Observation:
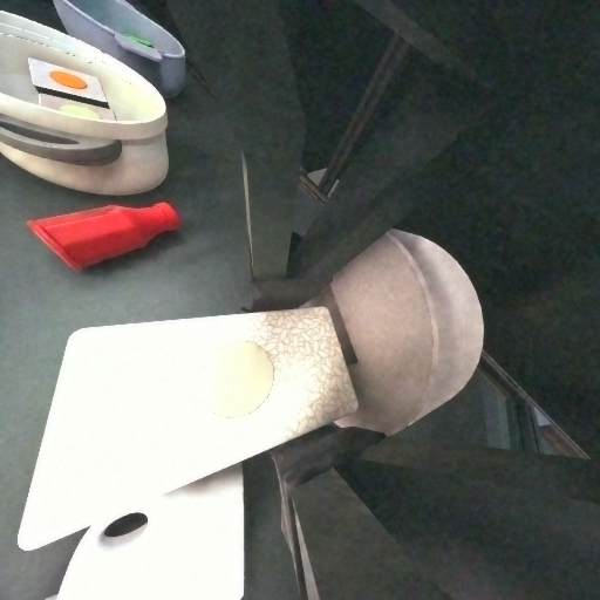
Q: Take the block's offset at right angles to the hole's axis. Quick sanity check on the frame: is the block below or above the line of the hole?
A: Below
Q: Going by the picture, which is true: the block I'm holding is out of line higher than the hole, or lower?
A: lower
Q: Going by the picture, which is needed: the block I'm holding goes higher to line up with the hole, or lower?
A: higher
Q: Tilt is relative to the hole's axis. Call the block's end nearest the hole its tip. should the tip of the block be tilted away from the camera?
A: yes
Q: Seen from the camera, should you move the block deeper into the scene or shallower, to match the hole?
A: Deeper
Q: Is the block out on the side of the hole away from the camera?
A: No
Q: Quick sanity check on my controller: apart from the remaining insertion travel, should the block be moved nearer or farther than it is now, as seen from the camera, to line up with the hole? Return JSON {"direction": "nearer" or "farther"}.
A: {"direction": "farther"}
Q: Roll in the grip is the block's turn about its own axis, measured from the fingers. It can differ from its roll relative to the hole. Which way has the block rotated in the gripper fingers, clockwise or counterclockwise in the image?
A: Clockwise
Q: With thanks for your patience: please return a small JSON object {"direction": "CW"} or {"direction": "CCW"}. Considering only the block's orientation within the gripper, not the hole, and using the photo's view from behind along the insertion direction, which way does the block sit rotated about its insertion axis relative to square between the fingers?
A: {"direction": "CW"}
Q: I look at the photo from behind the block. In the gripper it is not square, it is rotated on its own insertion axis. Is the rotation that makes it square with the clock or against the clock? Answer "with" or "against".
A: against
